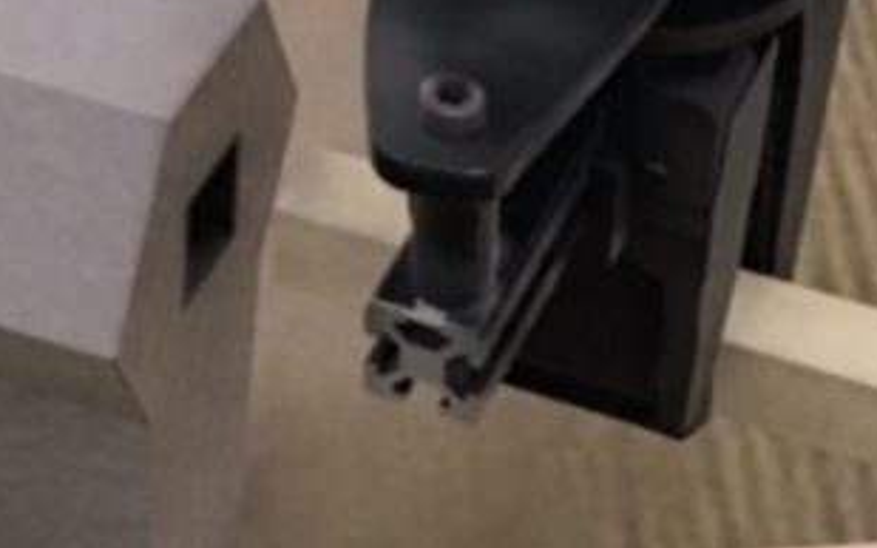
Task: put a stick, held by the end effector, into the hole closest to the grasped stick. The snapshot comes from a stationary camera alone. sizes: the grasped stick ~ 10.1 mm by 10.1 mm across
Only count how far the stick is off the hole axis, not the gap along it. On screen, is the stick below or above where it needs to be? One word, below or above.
above
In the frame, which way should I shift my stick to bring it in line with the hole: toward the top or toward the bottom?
bottom
